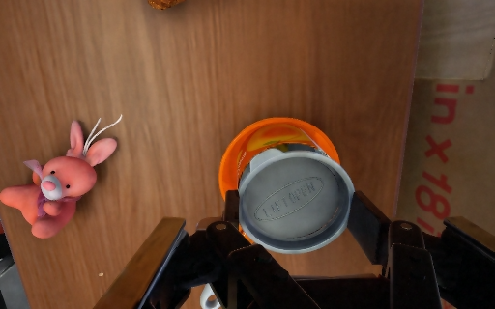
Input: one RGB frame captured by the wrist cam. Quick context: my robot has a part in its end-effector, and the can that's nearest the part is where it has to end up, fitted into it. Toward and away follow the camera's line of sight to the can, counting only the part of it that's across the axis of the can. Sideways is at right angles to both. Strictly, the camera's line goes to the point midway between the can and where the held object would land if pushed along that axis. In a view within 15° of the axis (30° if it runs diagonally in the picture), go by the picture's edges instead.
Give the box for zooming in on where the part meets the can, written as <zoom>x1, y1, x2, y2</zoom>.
<zoom>170, 90, 380, 300</zoom>
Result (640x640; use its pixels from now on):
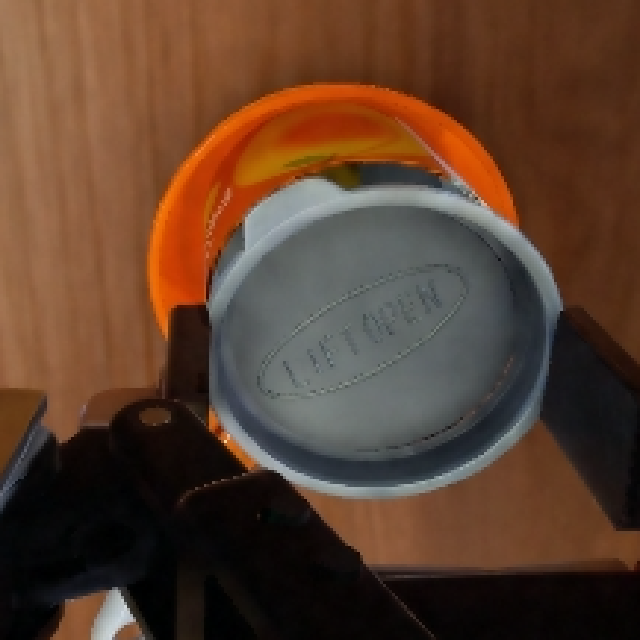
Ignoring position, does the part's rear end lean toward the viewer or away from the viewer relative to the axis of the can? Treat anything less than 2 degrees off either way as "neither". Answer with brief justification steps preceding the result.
If it were straight, the part would be seen about 28° from end-on
It's seen about 33° from end-on
Its rear end leans 33 - 28 = 5° away from the viewer, so its leading end points toward the viewer
Answer: Away
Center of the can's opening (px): (361, 306)
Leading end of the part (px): (373, 330)
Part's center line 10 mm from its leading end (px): (382, 359)
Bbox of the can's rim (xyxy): [213, 162, 512, 437]
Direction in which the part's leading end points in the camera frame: [-0.03, -0.38, 0.92]
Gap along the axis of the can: 12.2 mm
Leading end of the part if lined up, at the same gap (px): (373, 332)
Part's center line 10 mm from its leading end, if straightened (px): (383, 355)
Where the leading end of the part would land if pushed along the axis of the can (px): (362, 303)
